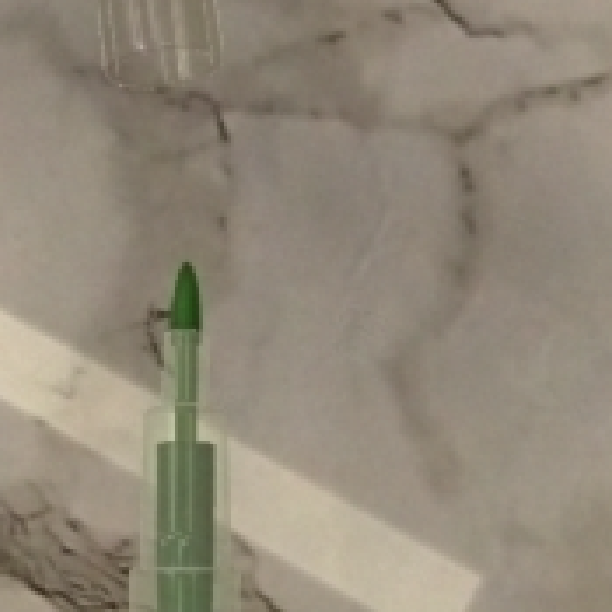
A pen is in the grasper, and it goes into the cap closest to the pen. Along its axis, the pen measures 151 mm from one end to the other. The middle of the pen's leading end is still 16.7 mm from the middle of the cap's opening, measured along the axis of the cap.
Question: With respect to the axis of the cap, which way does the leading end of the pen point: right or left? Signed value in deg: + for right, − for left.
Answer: 8
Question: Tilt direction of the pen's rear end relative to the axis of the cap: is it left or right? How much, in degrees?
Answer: 8 degrees left
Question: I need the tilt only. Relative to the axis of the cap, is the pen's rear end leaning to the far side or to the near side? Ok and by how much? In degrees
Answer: 1 degree to the far side
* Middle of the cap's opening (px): [165, 67]
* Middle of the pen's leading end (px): [187, 260]
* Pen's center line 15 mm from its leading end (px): [186, 432]
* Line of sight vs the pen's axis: 79 degrees
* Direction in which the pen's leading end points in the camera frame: [0.01, -1.00, -0.05]
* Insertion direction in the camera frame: [-0.14, -0.99, -0.03]
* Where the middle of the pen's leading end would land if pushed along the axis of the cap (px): [160, 69]
